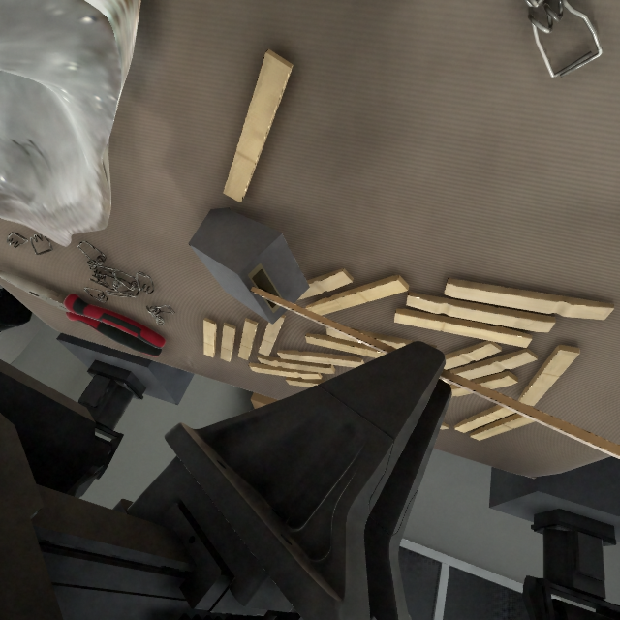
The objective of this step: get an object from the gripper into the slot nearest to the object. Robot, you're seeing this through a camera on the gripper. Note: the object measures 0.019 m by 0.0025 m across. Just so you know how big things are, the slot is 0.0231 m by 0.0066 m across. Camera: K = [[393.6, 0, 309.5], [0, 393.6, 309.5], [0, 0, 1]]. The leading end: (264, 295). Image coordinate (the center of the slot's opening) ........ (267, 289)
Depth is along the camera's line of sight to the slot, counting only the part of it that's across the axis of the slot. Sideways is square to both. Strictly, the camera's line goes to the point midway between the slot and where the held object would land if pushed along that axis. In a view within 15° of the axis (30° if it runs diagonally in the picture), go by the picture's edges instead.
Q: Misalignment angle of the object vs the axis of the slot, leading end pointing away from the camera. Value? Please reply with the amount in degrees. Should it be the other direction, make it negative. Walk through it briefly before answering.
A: Leading end at (264, 295)
50 mm back along its center line: (349, 332)
If it were straight, that would be at (340, 343)
The difference has a component of 2.3 px further from the camera
At about 1.43 px/mm, that's 2.3 / 1.43 = 1.6 mm
Its rear end leans asin(1.6 / 50) = 2° that way, so its leading end points nearer to the camera
=> -2
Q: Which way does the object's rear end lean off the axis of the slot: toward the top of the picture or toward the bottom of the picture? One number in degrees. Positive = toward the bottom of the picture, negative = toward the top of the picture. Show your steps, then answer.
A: Leading end at (264, 295)
50 mm back along its center line: (349, 332)
If it were straight, that would be at (340, 343)
The difference has a component of 13.6 px toward the top of the picture
At about 2.58 px/mm, that's 13.6 / 2.58 = 5.3 mm
Its rear end leans asin(5.3 / 50) = 6° that way, so its leading end points toward the bottom of the picture
=> -6
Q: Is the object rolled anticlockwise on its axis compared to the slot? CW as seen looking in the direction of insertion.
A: yes
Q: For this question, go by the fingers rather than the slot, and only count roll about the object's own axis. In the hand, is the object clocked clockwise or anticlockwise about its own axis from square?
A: anticlockwise
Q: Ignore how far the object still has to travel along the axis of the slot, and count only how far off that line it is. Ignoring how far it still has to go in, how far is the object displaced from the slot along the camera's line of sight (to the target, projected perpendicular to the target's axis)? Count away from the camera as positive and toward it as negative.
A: -2.9 mm
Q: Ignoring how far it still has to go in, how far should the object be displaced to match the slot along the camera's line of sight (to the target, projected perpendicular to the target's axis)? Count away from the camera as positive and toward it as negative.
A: +2.9 mm
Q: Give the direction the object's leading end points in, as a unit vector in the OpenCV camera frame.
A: [-0.73, -0.31, 0.61]
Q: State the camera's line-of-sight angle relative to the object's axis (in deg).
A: 46°
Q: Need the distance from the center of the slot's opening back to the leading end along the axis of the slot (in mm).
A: 3.5 mm
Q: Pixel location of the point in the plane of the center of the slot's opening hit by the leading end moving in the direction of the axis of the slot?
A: (260, 292)
